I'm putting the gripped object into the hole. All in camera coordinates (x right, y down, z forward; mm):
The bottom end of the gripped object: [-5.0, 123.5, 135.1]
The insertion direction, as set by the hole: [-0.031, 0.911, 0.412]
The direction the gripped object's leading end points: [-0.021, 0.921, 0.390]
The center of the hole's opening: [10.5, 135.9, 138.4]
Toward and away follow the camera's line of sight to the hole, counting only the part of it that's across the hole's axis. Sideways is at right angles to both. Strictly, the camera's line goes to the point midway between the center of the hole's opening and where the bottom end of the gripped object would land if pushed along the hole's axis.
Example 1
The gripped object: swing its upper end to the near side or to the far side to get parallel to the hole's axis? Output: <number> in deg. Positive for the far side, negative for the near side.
-1

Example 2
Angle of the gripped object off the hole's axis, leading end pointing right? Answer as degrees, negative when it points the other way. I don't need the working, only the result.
+1

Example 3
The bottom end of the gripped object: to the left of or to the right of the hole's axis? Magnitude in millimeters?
Left, 16.1 mm
